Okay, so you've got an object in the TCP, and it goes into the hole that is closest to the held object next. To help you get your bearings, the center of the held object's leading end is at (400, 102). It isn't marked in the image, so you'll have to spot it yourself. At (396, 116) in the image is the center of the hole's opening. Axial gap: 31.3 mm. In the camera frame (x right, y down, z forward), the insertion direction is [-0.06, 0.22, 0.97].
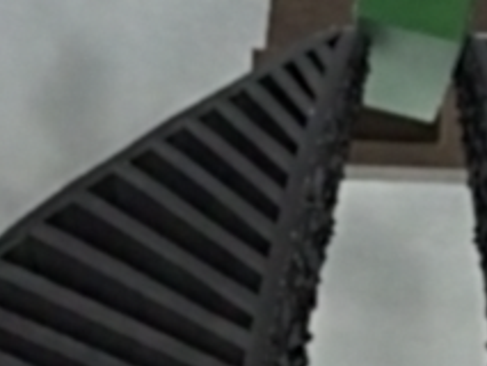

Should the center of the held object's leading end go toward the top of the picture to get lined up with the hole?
Yes
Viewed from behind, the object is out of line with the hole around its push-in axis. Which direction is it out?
Clockwise
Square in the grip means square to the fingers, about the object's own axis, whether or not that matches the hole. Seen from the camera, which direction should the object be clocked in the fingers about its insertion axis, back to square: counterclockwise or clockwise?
counterclockwise
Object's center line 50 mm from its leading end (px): (412, 33)
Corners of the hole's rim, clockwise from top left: (351, 88), (443, 91), (441, 145), (349, 141)
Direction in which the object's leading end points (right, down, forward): [-0.05, 0.22, 0.97]
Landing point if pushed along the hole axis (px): (395, 131)
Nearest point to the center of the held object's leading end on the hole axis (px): (401, 86)
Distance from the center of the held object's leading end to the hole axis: 2.3 mm
